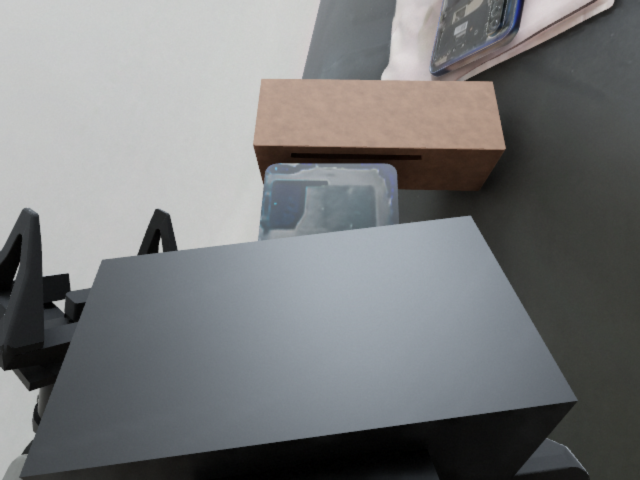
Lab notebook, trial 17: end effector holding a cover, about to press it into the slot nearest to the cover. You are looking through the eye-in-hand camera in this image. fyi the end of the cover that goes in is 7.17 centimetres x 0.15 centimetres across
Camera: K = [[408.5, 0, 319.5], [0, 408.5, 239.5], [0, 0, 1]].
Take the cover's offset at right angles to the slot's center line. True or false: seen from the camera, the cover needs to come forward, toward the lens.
False
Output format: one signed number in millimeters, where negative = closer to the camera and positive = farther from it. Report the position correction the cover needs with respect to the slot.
5.6
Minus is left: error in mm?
-14.6 mm
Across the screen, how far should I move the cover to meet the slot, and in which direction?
14.6 mm to the right
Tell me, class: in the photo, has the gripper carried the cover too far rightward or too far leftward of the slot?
It has carried it too far leftward.
